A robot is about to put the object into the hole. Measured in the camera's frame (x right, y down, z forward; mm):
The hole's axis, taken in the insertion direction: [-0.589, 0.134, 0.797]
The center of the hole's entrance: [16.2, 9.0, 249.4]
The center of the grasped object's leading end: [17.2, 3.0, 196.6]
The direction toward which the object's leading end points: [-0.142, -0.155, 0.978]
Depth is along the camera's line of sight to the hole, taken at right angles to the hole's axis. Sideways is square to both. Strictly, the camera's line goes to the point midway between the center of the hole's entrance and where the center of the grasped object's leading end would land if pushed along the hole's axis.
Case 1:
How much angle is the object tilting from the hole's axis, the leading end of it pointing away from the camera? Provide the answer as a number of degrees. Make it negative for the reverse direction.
+30.4
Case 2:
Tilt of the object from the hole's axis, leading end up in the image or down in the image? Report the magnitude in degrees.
up, 12.5 degrees
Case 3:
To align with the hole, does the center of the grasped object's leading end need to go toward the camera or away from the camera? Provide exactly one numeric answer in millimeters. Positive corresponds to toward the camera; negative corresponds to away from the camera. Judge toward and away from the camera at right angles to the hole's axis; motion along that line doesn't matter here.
-30
